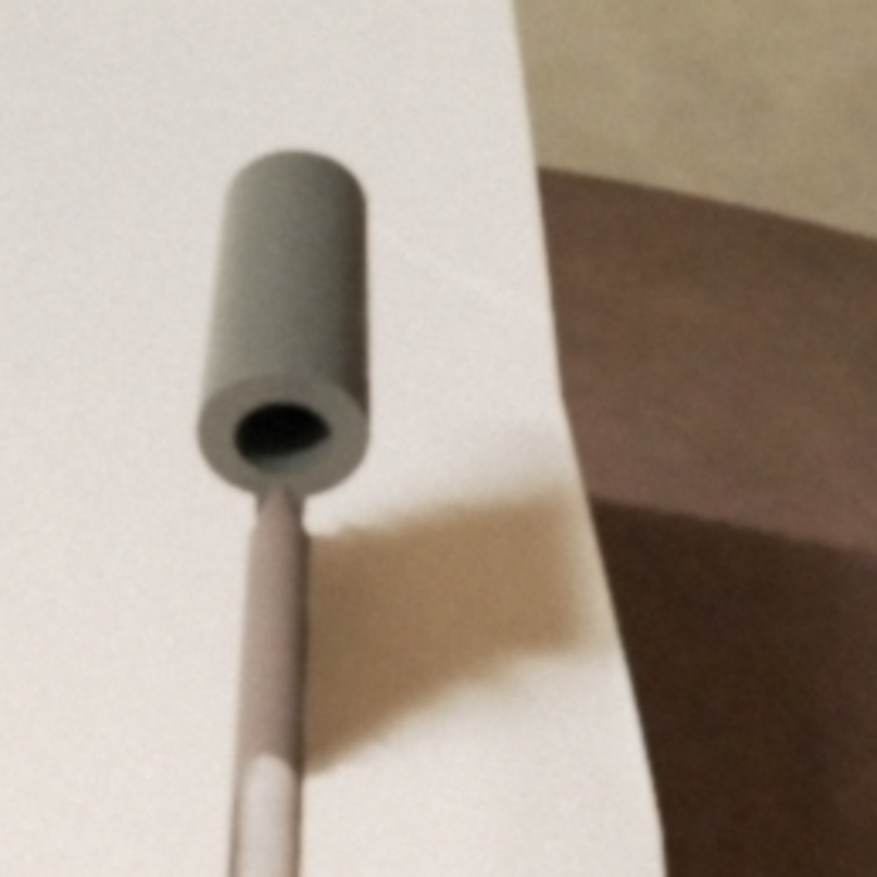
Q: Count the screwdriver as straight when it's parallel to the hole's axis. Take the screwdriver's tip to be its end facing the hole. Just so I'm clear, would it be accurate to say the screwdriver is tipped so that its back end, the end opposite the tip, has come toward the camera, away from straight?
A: Yes
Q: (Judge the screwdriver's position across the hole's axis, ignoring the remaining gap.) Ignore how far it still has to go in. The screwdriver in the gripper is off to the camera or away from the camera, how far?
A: Away from the camera, 4 mm.
